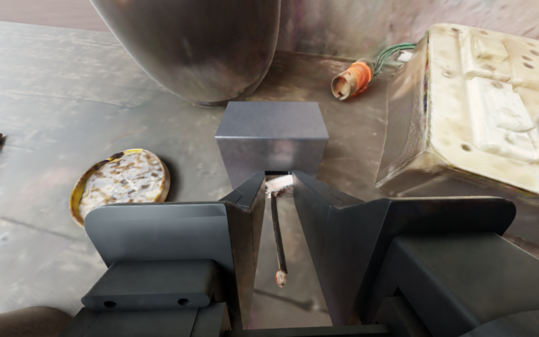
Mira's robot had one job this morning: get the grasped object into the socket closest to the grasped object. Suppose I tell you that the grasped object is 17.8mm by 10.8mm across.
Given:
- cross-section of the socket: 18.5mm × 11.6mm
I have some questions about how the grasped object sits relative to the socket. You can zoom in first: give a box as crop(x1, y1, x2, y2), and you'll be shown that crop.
crop(200, 110, 390, 300)
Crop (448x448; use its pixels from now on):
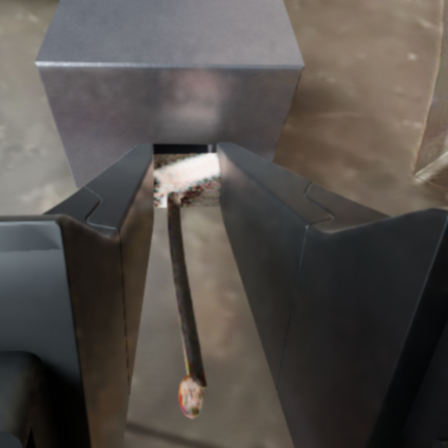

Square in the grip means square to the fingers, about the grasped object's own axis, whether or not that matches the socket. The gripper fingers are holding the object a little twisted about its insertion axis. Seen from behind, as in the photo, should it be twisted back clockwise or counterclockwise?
Clockwise

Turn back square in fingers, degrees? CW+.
+3°

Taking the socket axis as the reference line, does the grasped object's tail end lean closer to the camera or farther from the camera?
closer

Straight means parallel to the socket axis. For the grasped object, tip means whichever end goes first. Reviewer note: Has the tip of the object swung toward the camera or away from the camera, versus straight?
The tip has swung 4° away from the camera.

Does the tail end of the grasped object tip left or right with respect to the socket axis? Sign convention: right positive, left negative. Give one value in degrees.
1

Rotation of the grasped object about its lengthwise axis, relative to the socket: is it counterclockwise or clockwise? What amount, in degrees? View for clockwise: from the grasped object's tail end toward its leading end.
counterclockwise, 3°

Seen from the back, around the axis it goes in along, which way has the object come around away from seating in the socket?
Counterclockwise

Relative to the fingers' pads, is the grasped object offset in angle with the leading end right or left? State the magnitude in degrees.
right, 3°

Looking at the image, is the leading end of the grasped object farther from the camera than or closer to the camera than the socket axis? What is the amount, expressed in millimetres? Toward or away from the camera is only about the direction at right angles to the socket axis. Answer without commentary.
closer, 6 mm

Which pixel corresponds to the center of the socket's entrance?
(180, 156)

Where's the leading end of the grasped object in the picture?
(185, 166)

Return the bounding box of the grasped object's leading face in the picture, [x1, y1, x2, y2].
[152, 152, 218, 179]

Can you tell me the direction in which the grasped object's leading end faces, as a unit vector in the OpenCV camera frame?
[0.02, -0.70, 0.72]

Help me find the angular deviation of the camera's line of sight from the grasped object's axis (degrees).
49°

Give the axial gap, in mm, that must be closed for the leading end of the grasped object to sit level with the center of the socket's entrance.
9 mm

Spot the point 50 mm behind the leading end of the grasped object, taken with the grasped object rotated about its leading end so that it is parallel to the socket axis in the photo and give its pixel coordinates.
(187, 370)

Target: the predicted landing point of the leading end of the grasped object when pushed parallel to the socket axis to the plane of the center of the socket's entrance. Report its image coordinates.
(185, 142)

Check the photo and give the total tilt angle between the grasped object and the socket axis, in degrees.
5°
